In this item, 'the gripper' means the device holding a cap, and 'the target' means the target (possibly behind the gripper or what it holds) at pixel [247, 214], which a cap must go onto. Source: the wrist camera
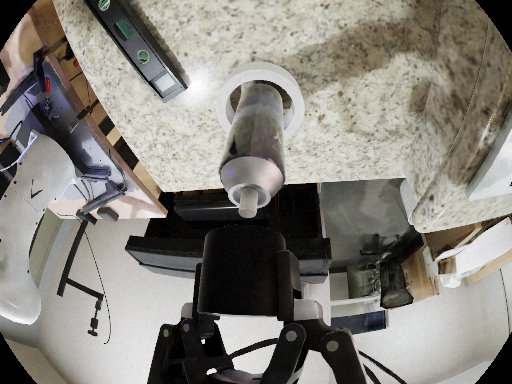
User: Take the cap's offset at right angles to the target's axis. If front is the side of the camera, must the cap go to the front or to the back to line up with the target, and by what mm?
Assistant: To the front, 6.4 mm.
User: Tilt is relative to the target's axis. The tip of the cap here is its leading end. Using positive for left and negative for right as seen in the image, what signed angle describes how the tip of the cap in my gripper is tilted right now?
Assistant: 4°
